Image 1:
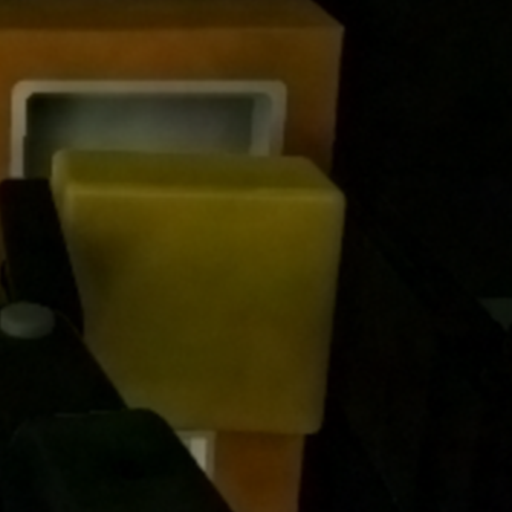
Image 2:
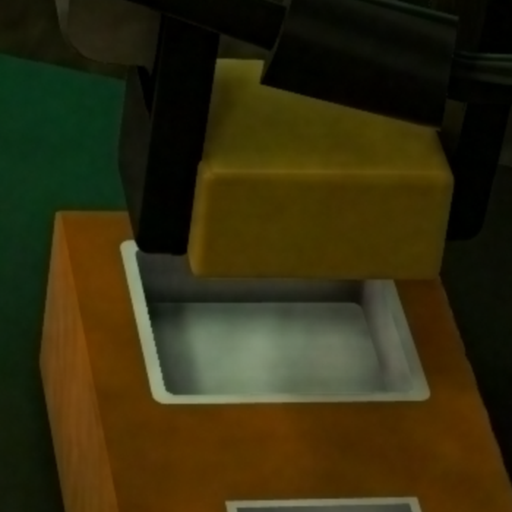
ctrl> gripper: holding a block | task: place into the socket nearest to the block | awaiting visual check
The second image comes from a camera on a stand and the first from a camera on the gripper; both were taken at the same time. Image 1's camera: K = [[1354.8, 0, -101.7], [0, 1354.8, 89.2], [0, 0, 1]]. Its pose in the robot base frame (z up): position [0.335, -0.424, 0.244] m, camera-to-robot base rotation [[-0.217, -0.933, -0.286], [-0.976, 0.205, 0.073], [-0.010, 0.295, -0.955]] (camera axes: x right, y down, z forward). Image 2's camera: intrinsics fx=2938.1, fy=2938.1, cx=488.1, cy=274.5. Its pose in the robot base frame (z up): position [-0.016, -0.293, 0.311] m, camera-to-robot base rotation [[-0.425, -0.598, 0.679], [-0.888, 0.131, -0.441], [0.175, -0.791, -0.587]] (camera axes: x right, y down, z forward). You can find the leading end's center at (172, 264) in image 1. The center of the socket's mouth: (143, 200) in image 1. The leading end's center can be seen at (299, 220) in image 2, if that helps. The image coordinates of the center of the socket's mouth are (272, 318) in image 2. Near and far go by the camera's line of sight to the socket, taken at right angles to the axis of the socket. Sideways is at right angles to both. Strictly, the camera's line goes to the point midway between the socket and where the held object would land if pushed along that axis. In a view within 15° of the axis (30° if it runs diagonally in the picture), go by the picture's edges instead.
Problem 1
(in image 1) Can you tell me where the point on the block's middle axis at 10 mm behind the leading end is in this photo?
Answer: (187, 294)
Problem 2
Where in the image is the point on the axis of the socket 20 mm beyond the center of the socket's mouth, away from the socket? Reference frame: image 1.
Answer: (169, 260)
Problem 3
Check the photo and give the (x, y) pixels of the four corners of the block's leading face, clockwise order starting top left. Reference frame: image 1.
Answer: (52, 145), (312, 154), (289, 379), (39, 370)
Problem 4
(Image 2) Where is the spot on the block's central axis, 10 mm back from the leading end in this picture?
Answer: (307, 154)
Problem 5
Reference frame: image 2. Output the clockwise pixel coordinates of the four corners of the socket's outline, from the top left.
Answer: (133, 247), (370, 248), (416, 392), (166, 395)
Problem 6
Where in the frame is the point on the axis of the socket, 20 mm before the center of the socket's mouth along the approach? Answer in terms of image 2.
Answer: (292, 198)
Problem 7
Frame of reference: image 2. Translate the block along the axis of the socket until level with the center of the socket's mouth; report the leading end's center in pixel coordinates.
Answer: (281, 326)
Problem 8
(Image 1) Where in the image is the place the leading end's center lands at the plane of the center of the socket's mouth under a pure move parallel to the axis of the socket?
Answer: (149, 211)
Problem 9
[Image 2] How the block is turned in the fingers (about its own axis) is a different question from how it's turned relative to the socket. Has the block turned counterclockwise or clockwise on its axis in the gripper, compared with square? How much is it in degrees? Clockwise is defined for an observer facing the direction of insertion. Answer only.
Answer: Clockwise, 0.6 deg
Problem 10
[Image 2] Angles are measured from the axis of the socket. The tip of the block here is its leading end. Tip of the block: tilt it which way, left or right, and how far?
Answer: 2.0° to the left
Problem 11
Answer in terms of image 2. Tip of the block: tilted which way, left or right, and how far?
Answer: 2.0° to the right
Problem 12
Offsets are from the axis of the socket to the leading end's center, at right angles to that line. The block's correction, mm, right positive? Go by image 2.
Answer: -1.3 mm
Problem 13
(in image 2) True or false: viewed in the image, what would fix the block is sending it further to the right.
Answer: False
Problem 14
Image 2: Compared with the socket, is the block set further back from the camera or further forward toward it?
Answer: Further forward
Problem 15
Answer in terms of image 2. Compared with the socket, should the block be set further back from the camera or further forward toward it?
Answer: Further back
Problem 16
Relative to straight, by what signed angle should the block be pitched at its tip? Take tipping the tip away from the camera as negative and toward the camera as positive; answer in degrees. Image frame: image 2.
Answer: -3.8°
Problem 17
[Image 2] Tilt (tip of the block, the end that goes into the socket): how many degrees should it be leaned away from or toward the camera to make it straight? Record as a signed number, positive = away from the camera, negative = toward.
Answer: 3.8°
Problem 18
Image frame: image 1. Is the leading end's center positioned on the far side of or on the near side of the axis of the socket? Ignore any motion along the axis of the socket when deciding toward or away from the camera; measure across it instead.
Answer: Far side
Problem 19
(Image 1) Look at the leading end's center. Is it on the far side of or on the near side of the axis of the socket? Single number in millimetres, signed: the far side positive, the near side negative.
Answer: 1.8
